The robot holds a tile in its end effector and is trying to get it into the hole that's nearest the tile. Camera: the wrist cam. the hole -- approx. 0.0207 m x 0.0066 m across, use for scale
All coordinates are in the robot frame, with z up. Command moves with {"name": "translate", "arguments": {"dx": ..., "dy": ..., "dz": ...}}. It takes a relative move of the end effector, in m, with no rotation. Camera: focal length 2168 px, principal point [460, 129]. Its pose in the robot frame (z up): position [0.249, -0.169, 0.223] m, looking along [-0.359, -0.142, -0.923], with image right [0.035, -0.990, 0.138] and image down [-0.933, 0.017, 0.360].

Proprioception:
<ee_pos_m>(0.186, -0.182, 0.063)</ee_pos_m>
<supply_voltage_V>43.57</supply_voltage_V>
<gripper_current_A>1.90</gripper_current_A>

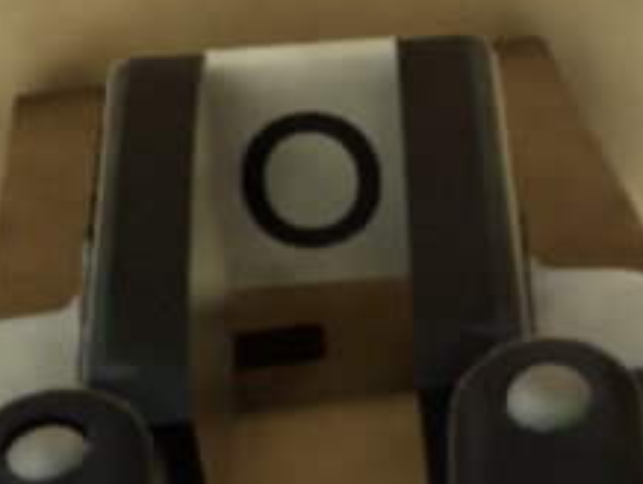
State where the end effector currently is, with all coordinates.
(0.186, -0.182, 0.063)

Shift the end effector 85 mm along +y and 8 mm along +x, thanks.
{"name": "translate", "arguments": {"dx": 0.008, "dy": 0.085, "dz": 0.000}}
